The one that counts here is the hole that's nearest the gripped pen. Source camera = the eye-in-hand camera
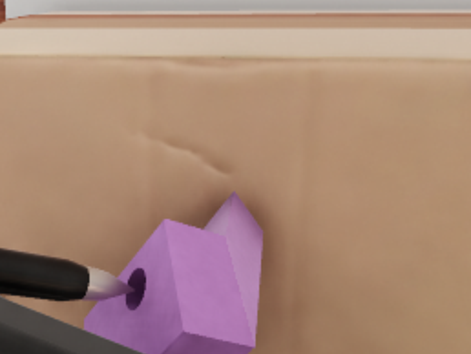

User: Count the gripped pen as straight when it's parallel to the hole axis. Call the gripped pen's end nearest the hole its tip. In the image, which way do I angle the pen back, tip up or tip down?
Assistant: Tip down
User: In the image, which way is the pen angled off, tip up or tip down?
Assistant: Tip up
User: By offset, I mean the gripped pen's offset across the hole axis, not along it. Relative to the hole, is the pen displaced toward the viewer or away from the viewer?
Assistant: Toward the viewer
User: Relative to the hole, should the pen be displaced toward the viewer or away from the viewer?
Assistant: Away from the viewer
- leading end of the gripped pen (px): [136, 290]
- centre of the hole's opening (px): [135, 288]
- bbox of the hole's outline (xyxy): [125, 267, 146, 310]
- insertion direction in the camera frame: [0.88, 0.31, 0.35]
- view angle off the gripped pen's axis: 60°
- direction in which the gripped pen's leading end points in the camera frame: [0.87, 0.25, 0.44]
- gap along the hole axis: 1.6 mm
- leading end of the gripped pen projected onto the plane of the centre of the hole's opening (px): [141, 291]
